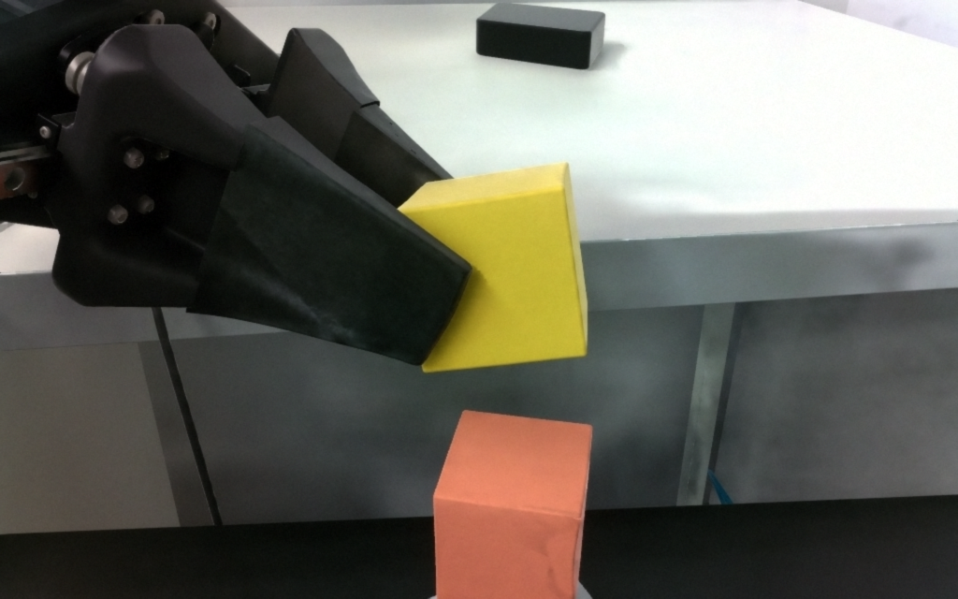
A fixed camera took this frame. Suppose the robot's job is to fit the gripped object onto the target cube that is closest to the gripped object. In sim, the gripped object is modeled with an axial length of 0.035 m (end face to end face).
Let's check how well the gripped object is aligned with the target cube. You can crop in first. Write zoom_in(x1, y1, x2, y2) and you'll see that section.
zoom_in(290, 59, 830, 599)
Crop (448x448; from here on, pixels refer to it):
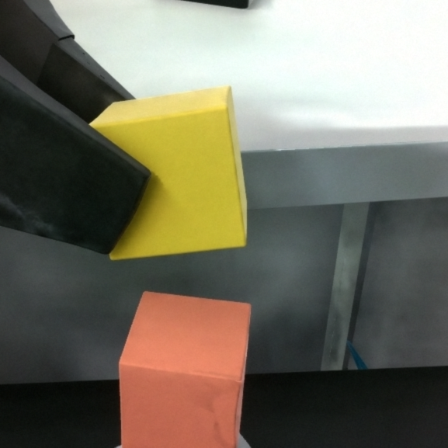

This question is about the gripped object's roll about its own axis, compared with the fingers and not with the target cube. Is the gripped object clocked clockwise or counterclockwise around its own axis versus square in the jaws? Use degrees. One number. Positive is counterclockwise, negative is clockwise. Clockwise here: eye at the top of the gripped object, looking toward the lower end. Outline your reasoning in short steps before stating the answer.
Across its lower end, its midline runs from (122, 237) to (247, 224)
Square in the fingers, that would run from (124, 234) to (246, 226)
So it's rolled about 7° counterclockwise
Answer: 7

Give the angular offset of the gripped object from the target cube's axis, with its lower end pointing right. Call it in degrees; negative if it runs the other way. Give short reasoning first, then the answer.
Lower end at (183, 230)
30 mm back along its center line: (166, 122)
If it were straight, that would be at (186, 127)
The difference has a component of 21.0 px left
At about 3.96 px/mm, that's 21.0 / 3.96 = 5.3 mm
Its top leans asin(5.3 / 30) = 10° that way, so its lower end points right
Answer: 10

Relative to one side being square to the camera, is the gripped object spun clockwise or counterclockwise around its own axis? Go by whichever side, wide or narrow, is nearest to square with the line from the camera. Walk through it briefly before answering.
Across its lower end, its midline runs from (122, 237) to (247, 224)
Square to the camera, that would run from (121, 240) to (246, 221)
So it's rolled about 8° clockwise
Answer: clockwise

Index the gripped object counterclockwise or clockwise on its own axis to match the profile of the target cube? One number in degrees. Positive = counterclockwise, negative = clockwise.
-4

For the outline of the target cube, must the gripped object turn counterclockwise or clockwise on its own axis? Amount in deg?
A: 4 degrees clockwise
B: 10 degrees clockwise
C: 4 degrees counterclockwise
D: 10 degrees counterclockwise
A

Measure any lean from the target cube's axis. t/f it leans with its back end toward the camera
false

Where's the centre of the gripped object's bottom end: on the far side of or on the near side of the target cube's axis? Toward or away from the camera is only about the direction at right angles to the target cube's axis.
near side
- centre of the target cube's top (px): (188, 330)
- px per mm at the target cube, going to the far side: 2.2
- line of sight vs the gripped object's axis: 71 degrees
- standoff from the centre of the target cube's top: 35.7 mm
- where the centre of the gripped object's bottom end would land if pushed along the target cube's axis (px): (180, 334)
